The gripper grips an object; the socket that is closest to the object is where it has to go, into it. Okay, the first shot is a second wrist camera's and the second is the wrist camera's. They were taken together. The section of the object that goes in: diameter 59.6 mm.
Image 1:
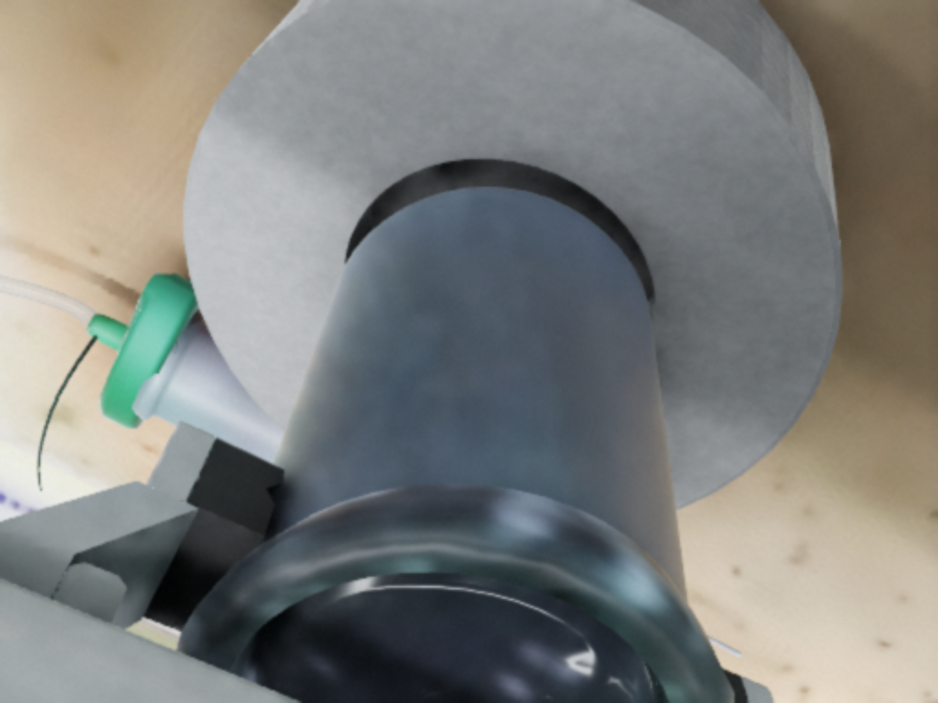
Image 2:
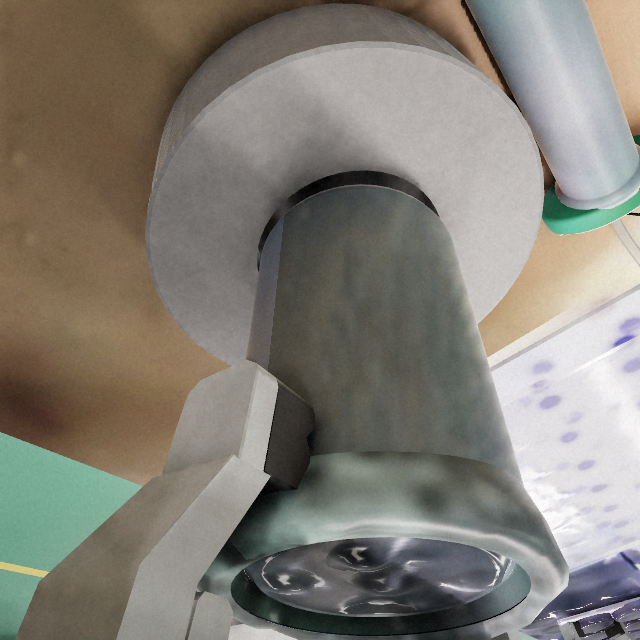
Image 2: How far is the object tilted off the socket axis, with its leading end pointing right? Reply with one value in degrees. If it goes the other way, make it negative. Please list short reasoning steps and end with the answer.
Leading end at (356, 264)
50 mm back along its center line: (365, 394)
If it were straight, that would be at (397, 388)
The difference has a component of 32.4 px left
At about 4.11 px/mm, that's 32.4 / 4.11 = 7.9 mm
Its tail end leans asin(7.9 / 50) = 9° that way, so its leading end points right
Answer: 9
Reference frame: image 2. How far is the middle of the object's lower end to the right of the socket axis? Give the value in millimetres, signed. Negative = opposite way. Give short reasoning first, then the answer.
Leading end at (356, 264), socket at (351, 257)
Gap along the axis ≈ 6.0 mm
Pushed straight in, it lands at (353, 253)
Its miss has a component of 3.0 px right
Scale that way ≈ 3.11 px/mm
Offset = 3.0 / 3.11 = 1.0 mm
Answer: 1.0
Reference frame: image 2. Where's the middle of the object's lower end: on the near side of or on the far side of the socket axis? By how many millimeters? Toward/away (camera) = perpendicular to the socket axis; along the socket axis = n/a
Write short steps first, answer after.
Image 2: leading end at (356, 264), socket at (351, 257)
Image 1: leading end at (490, 325), socket at (496, 300)
Let g be the gap along the axis, d the offset away from image 2's camera, and s the offset to the right in image 2
s ≈ 1.0 mm
In image 2 it looks 2.7 mm out along the axis: 0.62 g + 0.79 d = 2.7
In image 1 it looks 4.8 mm out along the axis: 0.59 g - 0.47 d + 0.66 s = 4.8
Solving: g = 6.0 mm, d = -1.3 mm
Answer: 1.3 mm to the near side
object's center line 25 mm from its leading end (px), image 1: (482, 400)
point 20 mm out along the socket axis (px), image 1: (475, 363)
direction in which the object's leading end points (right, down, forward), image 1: [0.07, -0.53, 0.84]
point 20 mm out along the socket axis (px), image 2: (363, 297)
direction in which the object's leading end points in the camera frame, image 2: [0.01, -0.71, 0.71]
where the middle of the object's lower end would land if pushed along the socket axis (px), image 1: (496, 307)
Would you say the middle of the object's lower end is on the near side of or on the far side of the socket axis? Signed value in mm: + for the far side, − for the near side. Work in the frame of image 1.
1.5
